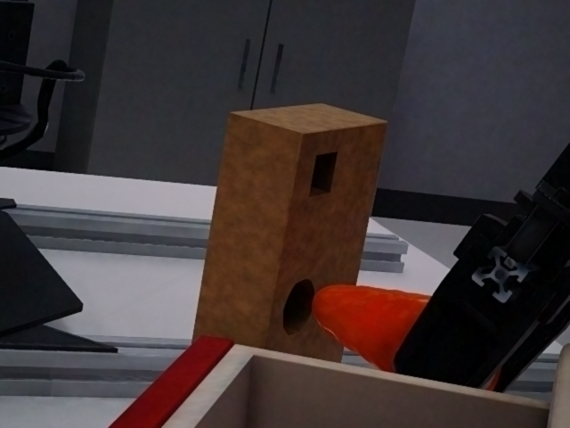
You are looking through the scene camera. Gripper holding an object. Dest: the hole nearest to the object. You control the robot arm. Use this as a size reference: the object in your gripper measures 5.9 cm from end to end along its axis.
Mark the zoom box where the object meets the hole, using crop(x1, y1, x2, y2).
crop(230, 150, 450, 370)
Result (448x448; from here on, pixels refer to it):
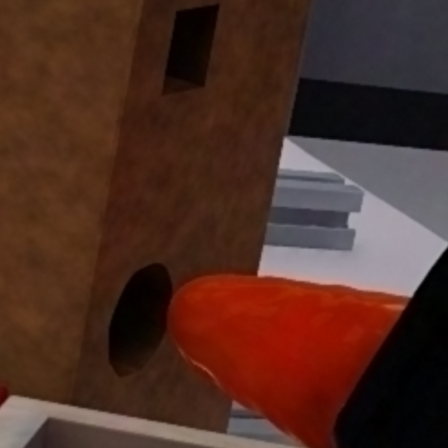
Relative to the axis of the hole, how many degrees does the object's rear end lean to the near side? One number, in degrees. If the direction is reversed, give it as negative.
-1
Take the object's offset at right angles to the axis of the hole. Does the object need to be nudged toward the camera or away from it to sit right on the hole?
Away from it
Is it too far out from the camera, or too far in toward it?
Too far in toward the camera, 7.5 mm.
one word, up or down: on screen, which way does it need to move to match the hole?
down
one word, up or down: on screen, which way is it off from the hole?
up
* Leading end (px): [173, 305]
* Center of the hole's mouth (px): [141, 318]
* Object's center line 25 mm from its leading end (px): [317, 360]
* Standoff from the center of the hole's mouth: 8.1 mm
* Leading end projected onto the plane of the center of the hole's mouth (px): [128, 289]
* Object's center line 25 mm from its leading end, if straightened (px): [317, 357]
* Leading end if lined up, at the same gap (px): [185, 335]
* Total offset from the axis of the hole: 8.4 mm
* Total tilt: 2°
